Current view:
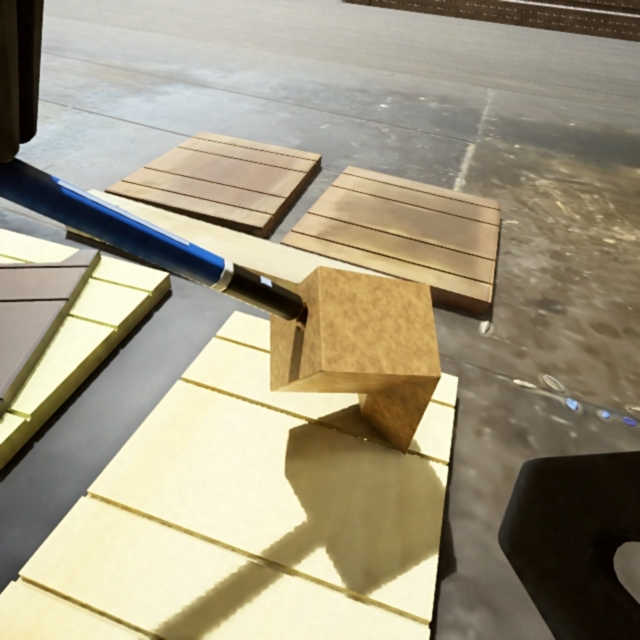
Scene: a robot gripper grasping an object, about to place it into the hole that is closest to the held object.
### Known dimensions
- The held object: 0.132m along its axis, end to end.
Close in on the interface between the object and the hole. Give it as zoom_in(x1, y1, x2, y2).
zoom_in(180, 240, 330, 390)
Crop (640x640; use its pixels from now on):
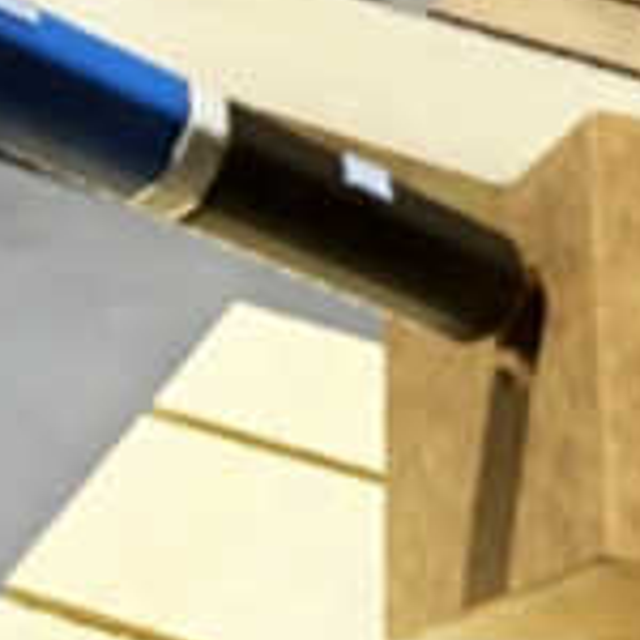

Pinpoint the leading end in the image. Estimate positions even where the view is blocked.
(506, 299)

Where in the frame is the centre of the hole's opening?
(519, 328)

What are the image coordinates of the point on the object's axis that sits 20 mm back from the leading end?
(242, 179)

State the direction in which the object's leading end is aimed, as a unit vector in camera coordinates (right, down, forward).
[0.77, 0.35, 0.54]

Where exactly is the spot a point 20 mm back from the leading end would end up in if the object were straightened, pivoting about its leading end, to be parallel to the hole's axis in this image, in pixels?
(207, 265)

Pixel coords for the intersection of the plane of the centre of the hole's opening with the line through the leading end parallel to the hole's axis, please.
(520, 301)

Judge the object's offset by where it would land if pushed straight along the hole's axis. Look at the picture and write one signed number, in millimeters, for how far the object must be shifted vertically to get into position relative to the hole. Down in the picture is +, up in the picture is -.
+1.8 mm

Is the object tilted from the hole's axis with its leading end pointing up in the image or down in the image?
down

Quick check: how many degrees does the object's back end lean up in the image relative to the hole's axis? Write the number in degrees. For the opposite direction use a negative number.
16

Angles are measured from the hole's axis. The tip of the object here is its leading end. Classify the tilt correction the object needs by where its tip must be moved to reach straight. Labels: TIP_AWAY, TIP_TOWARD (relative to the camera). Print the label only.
TIP_TOWARD

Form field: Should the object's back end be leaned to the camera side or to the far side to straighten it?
The back end should be leaned 8° to the far side.
